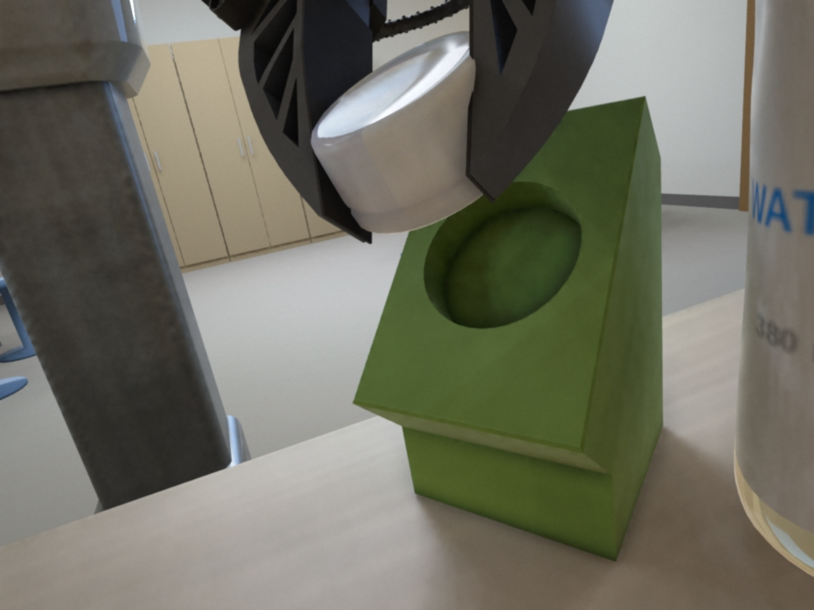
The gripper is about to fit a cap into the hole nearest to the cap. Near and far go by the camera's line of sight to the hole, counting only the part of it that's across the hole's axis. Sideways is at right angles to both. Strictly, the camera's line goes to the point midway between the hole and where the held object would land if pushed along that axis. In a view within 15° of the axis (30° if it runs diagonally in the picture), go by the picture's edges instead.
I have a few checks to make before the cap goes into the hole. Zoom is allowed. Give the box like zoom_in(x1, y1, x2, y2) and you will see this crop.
zoom_in(350, 0, 730, 380)
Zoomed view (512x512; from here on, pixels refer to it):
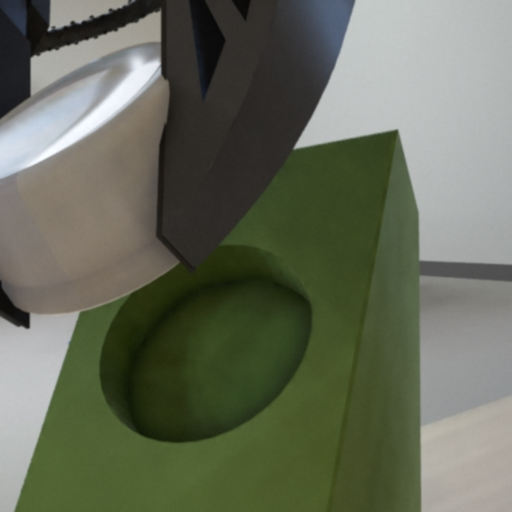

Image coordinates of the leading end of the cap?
(117,231)

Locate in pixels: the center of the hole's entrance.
(196,338)

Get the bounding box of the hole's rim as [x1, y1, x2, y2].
[99, 245, 311, 442]

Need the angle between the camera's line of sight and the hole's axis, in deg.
40

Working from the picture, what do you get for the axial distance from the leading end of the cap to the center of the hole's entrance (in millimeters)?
33.3

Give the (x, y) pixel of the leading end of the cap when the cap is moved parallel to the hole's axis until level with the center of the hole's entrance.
(199,335)

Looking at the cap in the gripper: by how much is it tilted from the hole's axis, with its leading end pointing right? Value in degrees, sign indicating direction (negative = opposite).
-9

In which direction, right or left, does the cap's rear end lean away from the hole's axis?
right

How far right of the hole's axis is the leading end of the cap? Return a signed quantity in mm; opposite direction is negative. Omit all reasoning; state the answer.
0.7

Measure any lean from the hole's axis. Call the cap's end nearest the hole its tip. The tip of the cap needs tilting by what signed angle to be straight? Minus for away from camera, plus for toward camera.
-15°

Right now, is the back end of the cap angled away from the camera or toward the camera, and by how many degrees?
Away from the camera, 15 degrees

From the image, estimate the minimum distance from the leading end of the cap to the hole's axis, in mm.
0.7
